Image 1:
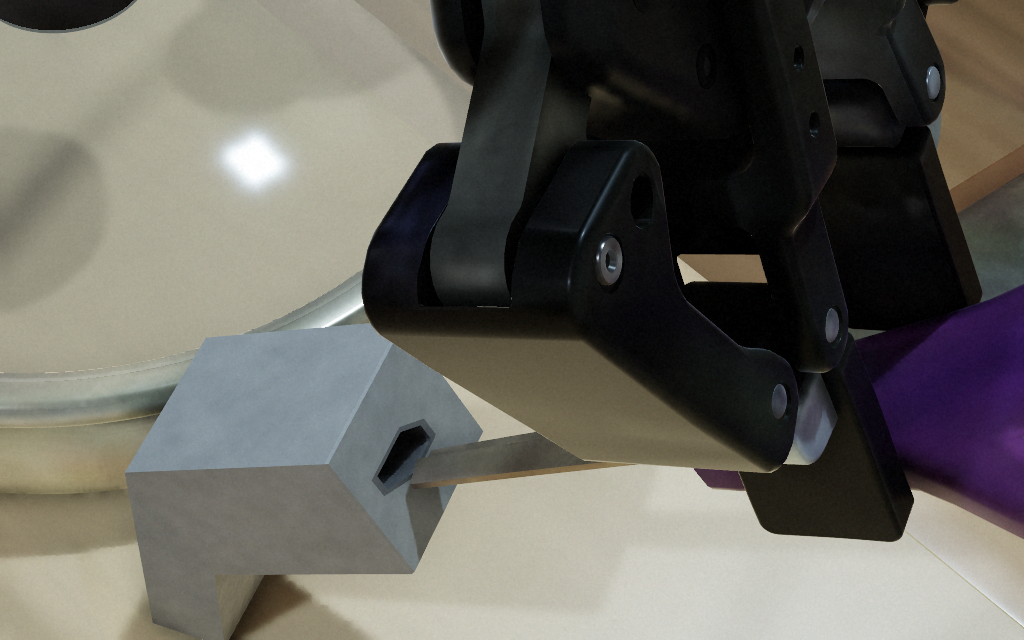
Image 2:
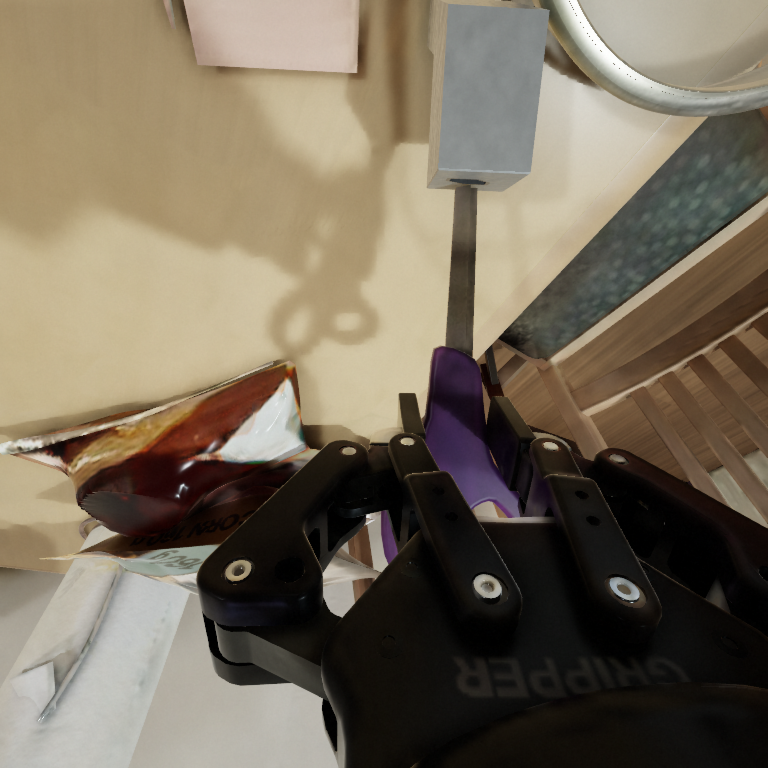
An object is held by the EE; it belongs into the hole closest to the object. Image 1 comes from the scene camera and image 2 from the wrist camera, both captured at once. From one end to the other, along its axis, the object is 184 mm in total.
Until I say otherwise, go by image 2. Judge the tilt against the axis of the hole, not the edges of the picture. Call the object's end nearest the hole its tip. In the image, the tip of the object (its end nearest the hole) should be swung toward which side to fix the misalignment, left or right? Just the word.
right

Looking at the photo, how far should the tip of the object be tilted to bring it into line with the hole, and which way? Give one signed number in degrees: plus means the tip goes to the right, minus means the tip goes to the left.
3°

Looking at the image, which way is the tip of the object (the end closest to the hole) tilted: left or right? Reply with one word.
left

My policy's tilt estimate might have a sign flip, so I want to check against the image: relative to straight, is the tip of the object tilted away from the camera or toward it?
The tip is tilted away from the camera.

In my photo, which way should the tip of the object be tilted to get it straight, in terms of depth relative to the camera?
Toward the camera

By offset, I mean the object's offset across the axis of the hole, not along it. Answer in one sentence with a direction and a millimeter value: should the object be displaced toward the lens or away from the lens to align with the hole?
It should be displaced 3.9 mm toward the lens.

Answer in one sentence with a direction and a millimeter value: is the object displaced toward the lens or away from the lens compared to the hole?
It is displaced 3.9 mm away from the lens.

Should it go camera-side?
Yes.
